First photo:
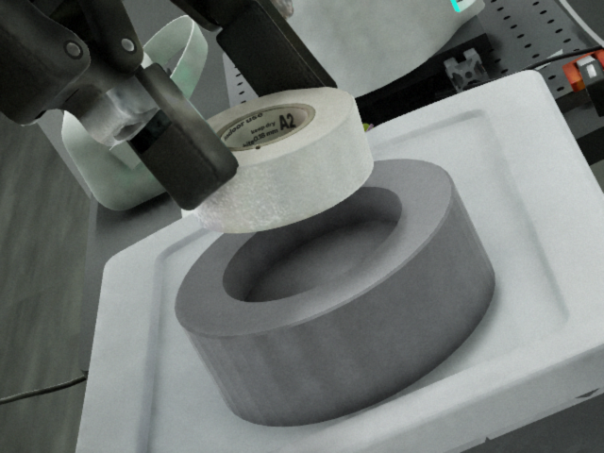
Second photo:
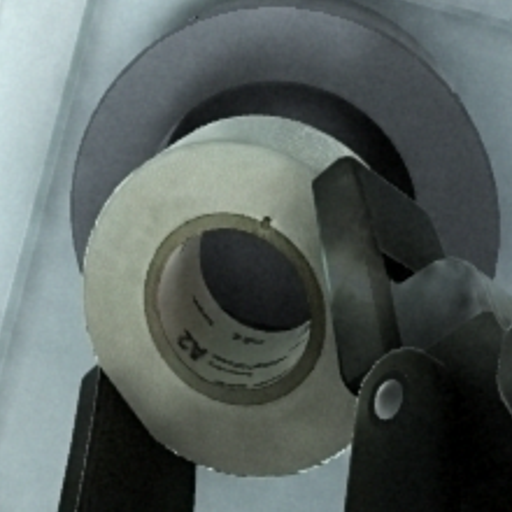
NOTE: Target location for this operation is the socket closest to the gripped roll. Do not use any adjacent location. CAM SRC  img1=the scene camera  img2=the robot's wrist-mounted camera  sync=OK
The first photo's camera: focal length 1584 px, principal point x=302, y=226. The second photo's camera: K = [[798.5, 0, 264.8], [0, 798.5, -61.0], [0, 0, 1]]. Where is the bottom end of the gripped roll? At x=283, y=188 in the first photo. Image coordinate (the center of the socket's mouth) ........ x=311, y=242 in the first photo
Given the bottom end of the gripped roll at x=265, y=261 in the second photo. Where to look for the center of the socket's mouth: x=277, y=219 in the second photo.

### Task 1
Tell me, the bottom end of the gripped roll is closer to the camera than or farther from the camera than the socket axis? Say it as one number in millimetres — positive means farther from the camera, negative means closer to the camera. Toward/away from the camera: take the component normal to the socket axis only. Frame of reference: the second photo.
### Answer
0.9
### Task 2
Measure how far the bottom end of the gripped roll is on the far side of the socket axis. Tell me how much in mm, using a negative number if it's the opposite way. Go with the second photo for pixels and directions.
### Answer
0.9
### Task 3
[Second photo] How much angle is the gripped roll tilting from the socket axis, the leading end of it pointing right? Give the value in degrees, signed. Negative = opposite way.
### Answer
8
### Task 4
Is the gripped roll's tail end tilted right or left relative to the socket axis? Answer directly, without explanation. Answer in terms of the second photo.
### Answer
left
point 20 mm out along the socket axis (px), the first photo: x=282, y=186
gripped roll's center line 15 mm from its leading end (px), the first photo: x=268, y=142
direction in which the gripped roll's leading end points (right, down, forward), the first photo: [0.29, 0.87, 0.39]
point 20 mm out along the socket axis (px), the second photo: x=265, y=259
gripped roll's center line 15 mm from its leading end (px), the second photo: x=241, y=296
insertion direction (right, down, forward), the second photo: [0.13, -0.02, 0.99]
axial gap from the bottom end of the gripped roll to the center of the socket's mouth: 18.9 mm
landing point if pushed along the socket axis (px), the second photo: x=276, y=223
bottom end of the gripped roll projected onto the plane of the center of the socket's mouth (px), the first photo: x=311, y=241
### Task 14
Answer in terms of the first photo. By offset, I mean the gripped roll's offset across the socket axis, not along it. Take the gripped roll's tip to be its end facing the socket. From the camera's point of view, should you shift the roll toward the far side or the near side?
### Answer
The near side
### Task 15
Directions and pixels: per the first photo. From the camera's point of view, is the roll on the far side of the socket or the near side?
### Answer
The far side
